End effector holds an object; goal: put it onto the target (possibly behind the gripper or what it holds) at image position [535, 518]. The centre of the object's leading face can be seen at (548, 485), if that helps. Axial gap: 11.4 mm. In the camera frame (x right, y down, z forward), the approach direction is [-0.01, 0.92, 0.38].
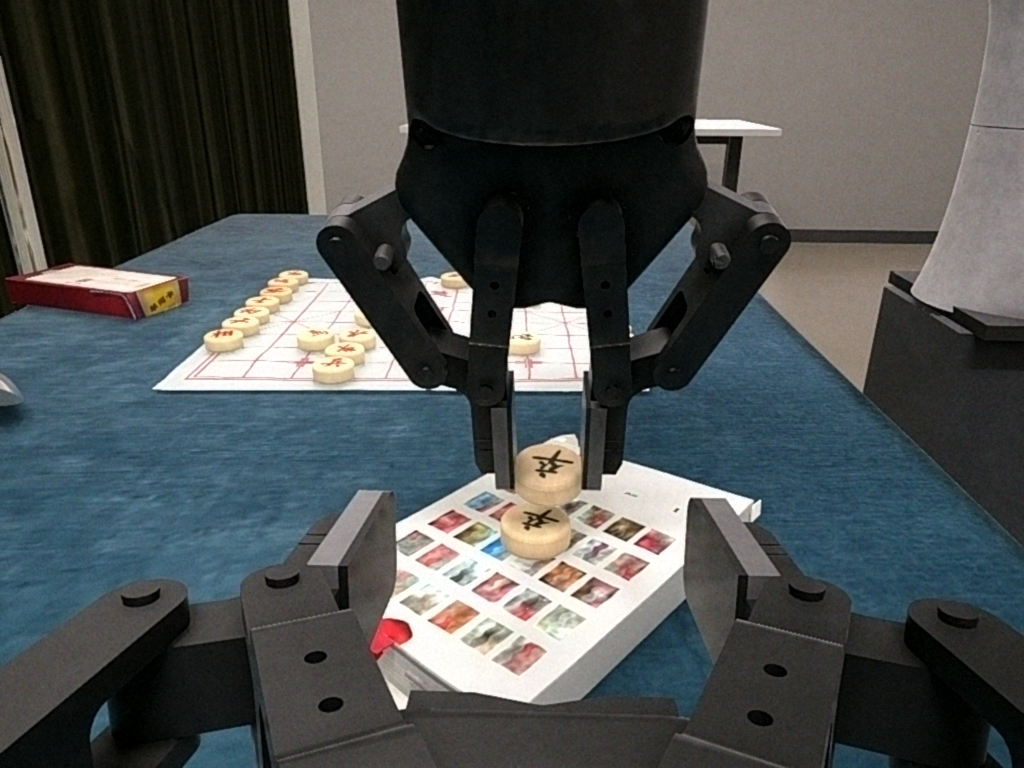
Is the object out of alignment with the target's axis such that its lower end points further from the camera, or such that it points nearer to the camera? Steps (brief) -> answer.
If it were straight, the object would be seen about 60° from end-on
It's seen about 50° from end-on
Its top leans 60 - 50 = 10° nearer to the camera, so its lower end points further from the camera
Answer: further

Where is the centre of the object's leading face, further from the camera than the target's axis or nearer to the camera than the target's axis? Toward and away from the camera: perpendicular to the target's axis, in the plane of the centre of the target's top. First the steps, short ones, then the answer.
Lower end at (548, 485), target at (535, 518)
Gap along the axis ≈ 11.4 mm
Pushed straight on, it lands at (547, 512)
Its miss has a component of 6.7 px further from the camera
Scale that way ≈ 1.5 px/mm
Offset = 6.7 / 1.5 = 4.5 mm
Answer: further

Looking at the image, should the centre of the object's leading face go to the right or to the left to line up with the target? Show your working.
Lower end at (548, 485), target at (535, 518)
Gap along the axis ≈ 11.4 mm
Pushed straight on, it lands at (547, 512)
Its miss has a component of 11.4 px to the right
Scale that way ≈ 2.76 px/mm
Offset = 11.4 / 2.76 = 4.1 mm
Answer: left
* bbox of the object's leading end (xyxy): [513, 463, 583, 508]
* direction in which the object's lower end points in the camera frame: [0.02, 0.84, 0.54]
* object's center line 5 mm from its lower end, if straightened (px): (548, 472)
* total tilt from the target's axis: 10°
